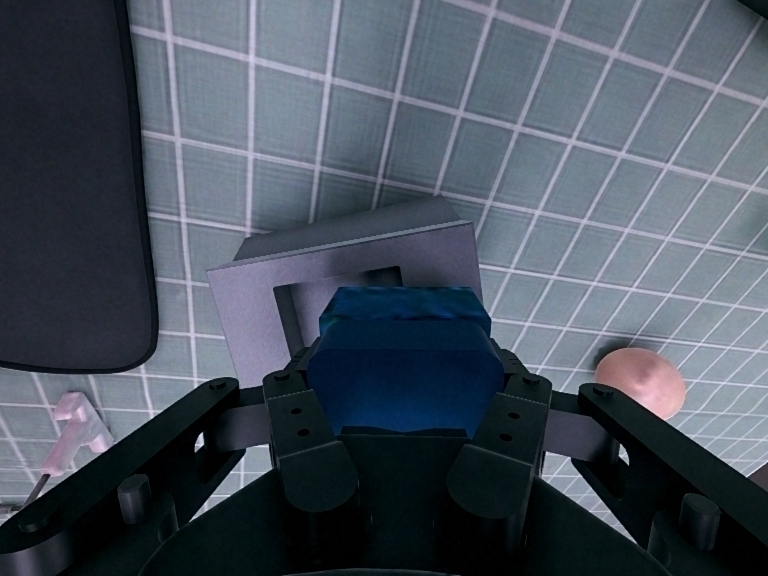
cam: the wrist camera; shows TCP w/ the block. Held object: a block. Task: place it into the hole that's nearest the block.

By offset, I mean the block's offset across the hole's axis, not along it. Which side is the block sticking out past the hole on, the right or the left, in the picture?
right
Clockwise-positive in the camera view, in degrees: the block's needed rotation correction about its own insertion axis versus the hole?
-9.5°
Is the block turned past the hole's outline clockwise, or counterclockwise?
clockwise
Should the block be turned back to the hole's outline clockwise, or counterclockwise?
counterclockwise
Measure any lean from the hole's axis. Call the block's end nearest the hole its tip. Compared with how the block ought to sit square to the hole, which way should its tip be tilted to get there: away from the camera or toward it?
Away from the camera
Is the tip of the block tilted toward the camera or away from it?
toward
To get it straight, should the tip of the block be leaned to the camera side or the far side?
Lean it 3.9° to the far side.
